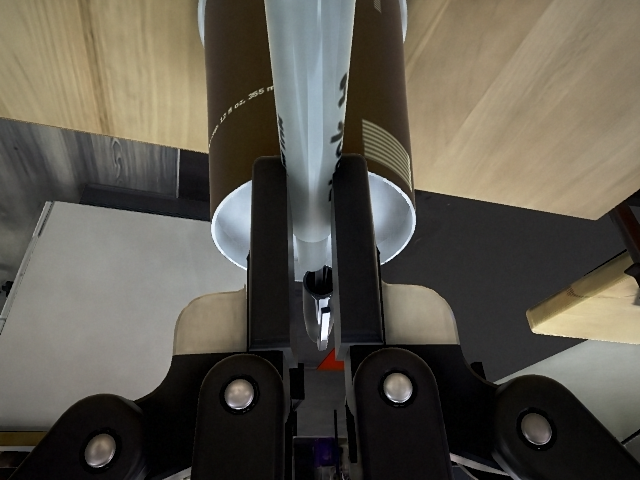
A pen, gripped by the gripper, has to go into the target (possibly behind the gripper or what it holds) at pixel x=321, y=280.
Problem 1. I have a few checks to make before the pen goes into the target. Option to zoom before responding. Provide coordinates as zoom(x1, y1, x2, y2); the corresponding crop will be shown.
zoom(250, 180, 390, 320)
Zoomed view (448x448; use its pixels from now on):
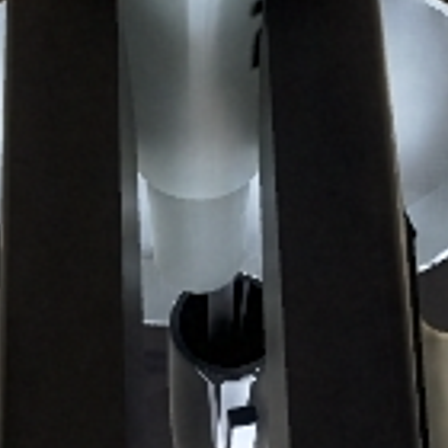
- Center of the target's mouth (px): (229, 321)
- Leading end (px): (198, 249)
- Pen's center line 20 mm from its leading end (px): (198, 165)
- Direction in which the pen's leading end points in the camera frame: [-0.01, 0.39, 0.92]
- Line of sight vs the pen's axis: 21 degrees
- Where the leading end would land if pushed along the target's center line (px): (197, 300)
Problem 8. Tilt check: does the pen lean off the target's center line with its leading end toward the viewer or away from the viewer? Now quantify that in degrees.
Away, 11 degrees
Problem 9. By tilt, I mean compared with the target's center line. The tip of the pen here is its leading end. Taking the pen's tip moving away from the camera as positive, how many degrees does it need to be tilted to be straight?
-11°
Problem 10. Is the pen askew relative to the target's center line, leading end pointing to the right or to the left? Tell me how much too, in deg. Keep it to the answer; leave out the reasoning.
0 degrees
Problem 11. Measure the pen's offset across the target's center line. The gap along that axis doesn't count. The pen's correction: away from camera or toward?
Toward the camera.
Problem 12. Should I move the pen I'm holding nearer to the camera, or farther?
I should move it nearer.
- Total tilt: 11 degrees
